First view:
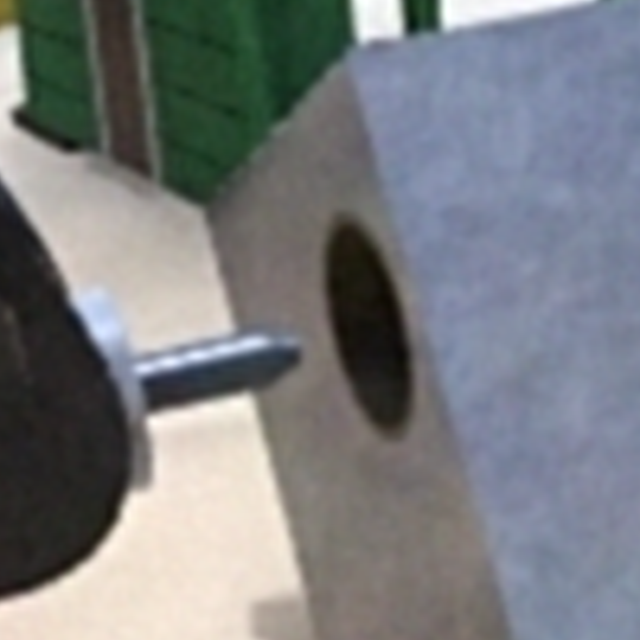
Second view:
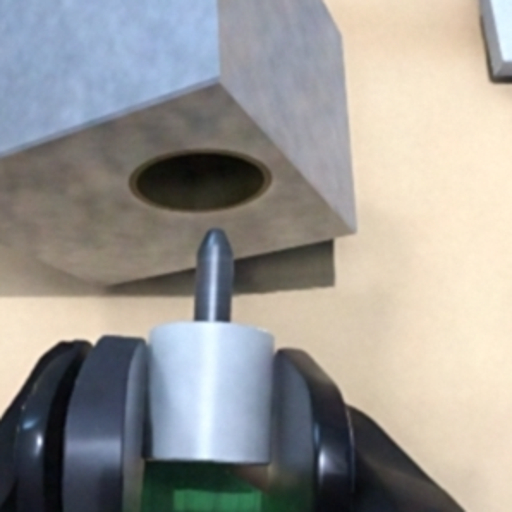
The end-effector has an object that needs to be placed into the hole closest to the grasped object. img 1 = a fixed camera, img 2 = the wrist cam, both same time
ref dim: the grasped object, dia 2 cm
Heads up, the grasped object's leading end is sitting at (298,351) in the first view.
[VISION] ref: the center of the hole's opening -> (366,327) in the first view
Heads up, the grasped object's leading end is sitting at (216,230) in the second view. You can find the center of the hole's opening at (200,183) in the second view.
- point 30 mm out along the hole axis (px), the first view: (79,390)
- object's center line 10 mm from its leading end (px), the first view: (200,373)
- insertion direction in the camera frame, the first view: [0.96, -0.19, 0.19]
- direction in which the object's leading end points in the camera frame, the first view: [0.97, -0.21, 0.10]
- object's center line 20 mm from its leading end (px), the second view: (210,351)
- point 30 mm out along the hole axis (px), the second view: (205,362)
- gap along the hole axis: 8.2 mm
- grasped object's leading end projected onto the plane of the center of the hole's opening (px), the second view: (214,183)
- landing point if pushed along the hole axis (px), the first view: (376,334)

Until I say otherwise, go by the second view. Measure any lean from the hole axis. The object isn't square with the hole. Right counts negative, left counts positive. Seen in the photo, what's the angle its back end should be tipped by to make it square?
-5°

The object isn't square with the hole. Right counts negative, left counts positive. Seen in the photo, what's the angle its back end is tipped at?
5°

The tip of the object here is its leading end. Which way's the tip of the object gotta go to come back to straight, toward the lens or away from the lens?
Away

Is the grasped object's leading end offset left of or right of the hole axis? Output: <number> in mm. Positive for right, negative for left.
2.4

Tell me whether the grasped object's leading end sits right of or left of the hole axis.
right
